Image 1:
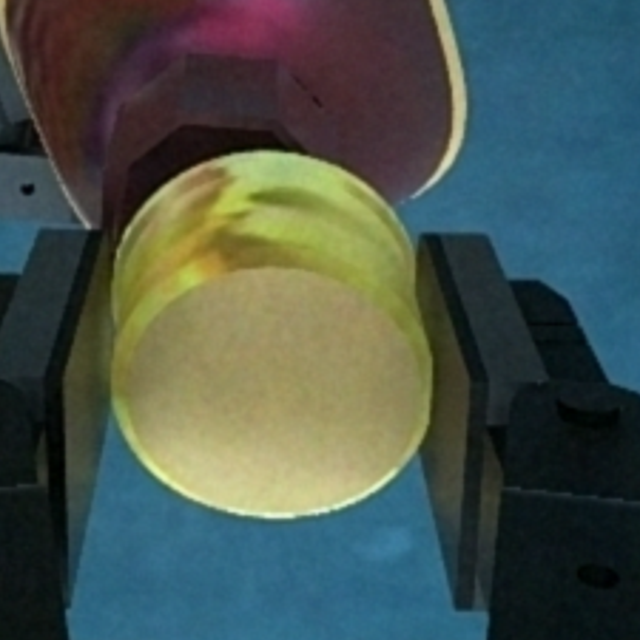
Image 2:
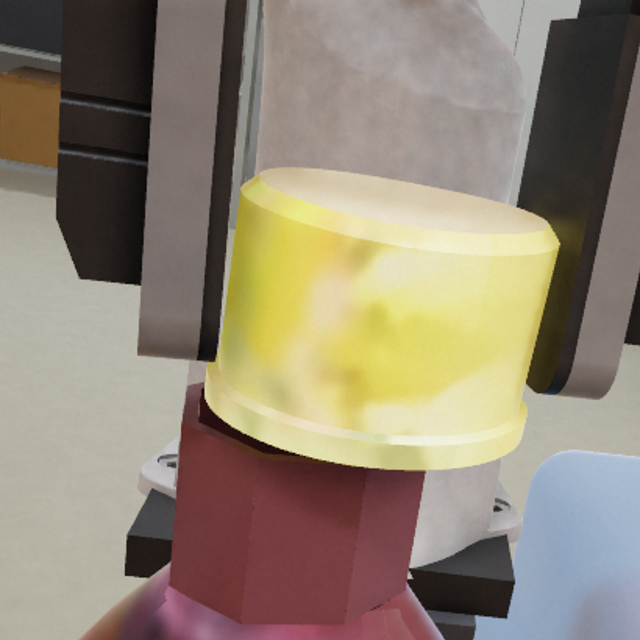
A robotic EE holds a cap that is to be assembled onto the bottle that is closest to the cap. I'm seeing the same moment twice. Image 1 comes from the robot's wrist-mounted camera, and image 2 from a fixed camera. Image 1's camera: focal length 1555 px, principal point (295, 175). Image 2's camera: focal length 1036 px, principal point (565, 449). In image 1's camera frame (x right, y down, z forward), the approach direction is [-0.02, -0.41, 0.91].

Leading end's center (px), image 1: (265, 286)
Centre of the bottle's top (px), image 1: (218, 223)
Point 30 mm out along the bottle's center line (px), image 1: (209, 365)
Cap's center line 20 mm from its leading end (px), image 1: (268, 381)
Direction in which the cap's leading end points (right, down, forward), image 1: [-0.03, -0.40, 0.92]
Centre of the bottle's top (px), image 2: (308, 413)
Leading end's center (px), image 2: (368, 410)
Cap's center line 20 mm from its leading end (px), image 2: (398, 225)
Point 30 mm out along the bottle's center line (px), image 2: (344, 138)
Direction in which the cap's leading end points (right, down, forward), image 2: [-0.22, 0.91, 0.35]
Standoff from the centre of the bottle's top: 0.0033 m
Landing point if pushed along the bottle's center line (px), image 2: (364, 438)
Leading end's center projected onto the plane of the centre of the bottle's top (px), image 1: (265, 272)

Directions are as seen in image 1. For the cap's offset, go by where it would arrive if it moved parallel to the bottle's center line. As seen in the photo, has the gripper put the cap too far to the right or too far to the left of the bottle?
It has put it too far to the right.

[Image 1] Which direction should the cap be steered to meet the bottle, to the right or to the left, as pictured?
It should be steered to the left.

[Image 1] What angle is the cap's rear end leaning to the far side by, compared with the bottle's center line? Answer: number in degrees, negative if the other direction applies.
-1

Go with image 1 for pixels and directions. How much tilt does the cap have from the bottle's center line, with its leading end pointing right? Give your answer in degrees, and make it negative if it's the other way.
-1

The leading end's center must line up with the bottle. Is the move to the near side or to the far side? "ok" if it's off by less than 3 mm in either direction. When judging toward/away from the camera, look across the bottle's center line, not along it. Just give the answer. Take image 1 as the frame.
Near side

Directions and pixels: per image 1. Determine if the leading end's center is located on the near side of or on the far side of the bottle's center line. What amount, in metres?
Far side, 0.0060 m
